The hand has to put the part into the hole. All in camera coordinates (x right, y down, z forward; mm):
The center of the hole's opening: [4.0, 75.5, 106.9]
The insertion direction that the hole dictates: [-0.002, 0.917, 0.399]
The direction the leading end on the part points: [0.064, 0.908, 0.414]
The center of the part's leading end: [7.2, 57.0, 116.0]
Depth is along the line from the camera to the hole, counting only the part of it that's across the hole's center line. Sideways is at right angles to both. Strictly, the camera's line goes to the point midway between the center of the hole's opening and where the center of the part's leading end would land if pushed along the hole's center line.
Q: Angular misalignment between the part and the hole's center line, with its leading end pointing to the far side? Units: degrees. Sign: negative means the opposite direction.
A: 1.3
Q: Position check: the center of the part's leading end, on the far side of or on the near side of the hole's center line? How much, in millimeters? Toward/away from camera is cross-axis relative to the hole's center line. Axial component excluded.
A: far side, 16.0 mm
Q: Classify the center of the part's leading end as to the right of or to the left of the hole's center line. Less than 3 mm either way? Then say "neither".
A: neither
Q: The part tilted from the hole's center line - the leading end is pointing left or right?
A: right
